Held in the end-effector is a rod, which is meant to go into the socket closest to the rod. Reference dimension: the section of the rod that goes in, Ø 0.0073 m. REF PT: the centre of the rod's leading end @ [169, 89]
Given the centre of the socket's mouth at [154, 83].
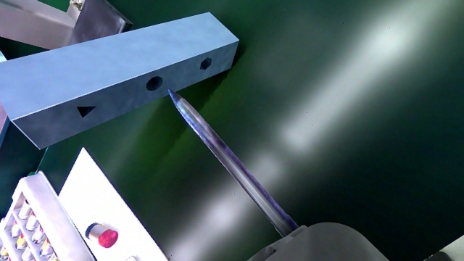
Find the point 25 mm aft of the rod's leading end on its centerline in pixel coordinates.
[192, 116]
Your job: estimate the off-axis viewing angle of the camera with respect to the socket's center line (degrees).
53.2
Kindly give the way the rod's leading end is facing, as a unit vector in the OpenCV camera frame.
[-0.64, -0.71, 0.29]
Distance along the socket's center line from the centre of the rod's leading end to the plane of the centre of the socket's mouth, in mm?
11.4 mm
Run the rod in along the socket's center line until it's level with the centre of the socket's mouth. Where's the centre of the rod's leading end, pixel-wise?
[159, 78]
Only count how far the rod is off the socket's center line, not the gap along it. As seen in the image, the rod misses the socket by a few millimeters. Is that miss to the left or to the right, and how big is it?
To the right, 4.7 mm
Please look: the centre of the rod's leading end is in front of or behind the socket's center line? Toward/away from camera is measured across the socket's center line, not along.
In front
